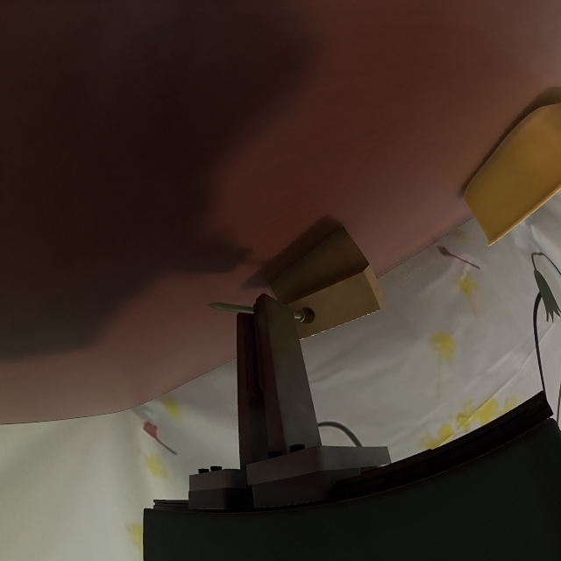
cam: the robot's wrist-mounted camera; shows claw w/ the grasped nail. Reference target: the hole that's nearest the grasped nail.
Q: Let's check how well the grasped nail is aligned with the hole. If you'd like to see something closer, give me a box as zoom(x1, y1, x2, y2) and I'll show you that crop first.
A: zoom(260, 270, 360, 370)
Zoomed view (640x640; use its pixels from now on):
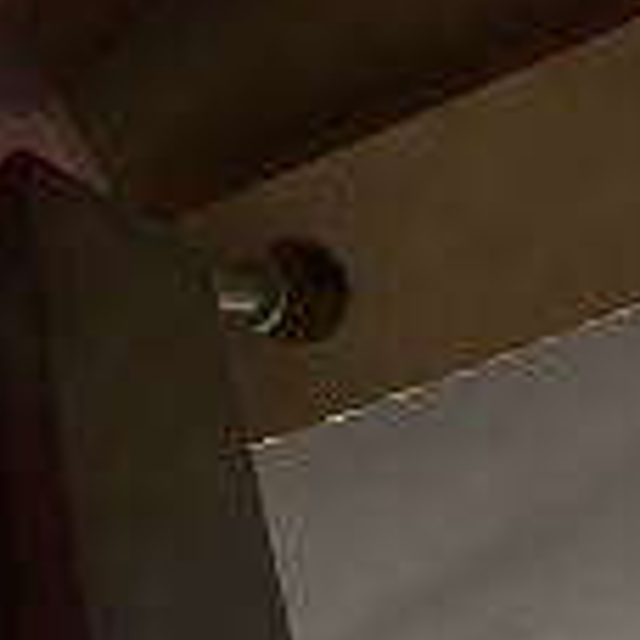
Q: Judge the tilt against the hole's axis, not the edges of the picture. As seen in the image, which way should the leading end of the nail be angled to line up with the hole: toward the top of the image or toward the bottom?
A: top
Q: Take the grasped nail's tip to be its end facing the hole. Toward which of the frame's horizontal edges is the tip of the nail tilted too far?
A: Toward the bottom edge
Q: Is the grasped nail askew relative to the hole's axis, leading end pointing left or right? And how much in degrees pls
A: right, 17 degrees
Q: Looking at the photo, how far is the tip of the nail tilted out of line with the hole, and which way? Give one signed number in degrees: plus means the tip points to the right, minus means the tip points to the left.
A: 17°
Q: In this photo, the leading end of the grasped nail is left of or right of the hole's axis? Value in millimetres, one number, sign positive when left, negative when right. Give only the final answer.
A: 3
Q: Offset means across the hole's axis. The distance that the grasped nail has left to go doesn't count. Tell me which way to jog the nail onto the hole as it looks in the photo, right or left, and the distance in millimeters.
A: Right, 3 millimeters
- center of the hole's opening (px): (296, 291)
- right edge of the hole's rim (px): (350, 298)
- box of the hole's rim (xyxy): [244, 238, 349, 344]
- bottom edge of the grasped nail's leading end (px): (248, 331)
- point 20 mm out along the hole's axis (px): (206, 371)
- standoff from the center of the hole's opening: 2 mm
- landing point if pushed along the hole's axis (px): (264, 287)
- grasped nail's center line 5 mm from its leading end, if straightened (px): (234, 313)
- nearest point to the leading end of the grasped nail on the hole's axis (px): (288, 298)
